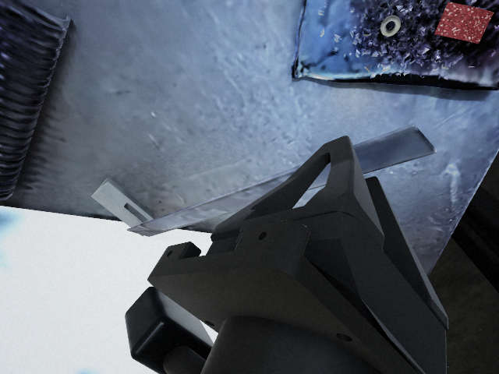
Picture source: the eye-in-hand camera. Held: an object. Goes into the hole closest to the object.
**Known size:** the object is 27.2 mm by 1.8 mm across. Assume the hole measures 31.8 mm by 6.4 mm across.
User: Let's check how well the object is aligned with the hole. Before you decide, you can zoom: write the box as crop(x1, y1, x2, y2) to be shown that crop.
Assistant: crop(90, 190, 190, 290)
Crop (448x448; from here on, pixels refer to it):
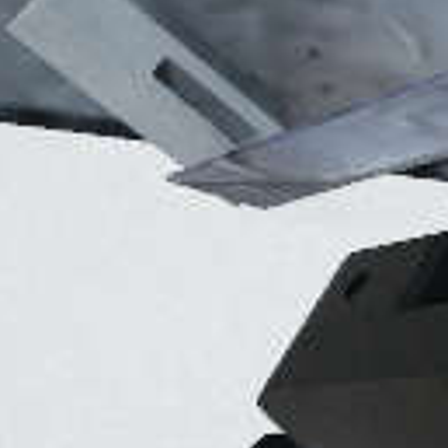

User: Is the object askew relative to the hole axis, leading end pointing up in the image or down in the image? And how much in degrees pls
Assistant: 0°

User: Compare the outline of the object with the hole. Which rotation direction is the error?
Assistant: Counterclockwise

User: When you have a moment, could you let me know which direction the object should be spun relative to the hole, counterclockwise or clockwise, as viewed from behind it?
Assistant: Clockwise

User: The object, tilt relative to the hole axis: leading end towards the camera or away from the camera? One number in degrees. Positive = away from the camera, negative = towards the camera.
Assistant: -1

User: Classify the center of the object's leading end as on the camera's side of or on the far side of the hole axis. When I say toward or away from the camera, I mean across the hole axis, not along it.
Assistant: camera's side

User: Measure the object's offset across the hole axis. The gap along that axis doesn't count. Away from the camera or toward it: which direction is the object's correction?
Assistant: Away from the camera.

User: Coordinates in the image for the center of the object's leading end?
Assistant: [216, 193]

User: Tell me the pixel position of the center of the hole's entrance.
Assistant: [208, 104]

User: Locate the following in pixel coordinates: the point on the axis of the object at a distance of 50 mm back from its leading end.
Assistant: [312, 161]

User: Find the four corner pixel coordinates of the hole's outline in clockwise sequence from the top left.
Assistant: [166, 54], [263, 134], [248, 153], [150, 74]

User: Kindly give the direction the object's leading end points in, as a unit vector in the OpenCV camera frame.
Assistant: [-0.68, 0.24, 0.69]

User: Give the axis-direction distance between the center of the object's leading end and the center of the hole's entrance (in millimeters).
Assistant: 1.7 mm

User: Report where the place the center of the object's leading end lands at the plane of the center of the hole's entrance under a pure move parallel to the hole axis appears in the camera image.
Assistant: [213, 194]
